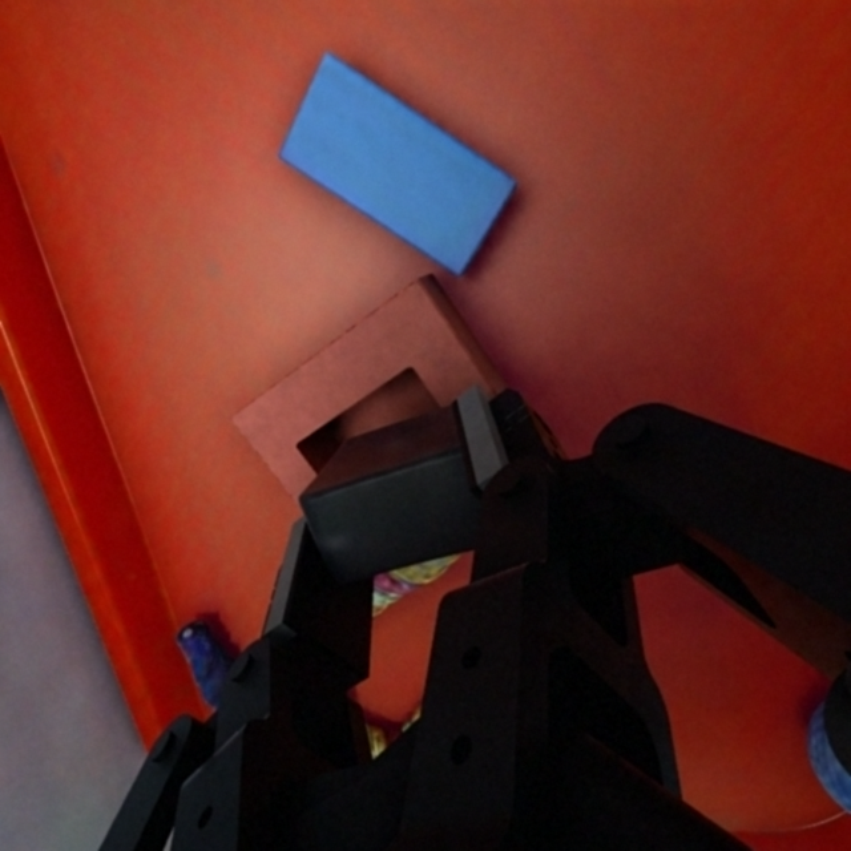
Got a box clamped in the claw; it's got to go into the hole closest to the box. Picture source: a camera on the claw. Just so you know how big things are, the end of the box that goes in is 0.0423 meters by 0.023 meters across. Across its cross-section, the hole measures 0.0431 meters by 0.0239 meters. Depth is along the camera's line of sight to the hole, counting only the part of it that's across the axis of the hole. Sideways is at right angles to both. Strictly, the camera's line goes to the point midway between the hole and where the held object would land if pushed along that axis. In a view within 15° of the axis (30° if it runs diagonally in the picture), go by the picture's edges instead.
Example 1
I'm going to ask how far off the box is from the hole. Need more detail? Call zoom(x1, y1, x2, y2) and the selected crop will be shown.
zoom(120, 320, 560, 760)
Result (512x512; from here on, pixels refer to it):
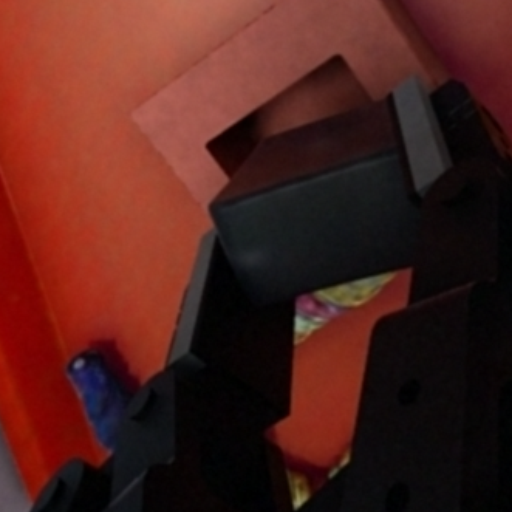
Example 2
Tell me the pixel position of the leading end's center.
(357, 154)
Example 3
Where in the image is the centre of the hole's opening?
(296, 138)
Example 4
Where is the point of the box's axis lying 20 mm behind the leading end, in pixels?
(346, 184)
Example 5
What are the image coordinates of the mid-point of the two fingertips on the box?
(337, 200)
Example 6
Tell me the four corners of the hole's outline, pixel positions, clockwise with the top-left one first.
(203, 145), (338, 51), (396, 132), (259, 218)
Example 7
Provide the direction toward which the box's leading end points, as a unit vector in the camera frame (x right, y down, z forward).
[0.13, -0.27, 0.95]
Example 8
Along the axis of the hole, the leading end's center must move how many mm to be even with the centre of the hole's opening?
3.1 mm
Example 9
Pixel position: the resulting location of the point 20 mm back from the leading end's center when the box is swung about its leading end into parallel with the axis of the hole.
(345, 187)
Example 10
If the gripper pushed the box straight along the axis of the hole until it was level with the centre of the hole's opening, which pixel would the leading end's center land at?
(359, 150)
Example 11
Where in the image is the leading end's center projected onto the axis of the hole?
(293, 142)
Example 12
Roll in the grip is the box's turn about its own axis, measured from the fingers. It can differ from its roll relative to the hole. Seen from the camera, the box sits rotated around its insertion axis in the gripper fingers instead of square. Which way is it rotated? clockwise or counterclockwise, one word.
clockwise
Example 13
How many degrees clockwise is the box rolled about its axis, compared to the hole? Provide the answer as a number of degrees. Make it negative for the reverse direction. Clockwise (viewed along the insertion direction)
15
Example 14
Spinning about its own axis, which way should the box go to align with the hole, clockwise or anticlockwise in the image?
It should go anticlockwise.
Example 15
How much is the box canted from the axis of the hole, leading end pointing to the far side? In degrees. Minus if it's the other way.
2
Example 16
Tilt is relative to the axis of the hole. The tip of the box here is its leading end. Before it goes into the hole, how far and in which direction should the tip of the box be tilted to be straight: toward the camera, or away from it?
2° toward the camera
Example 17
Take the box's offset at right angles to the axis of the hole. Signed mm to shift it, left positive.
14.9 mm
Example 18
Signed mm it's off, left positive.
-14.9 mm
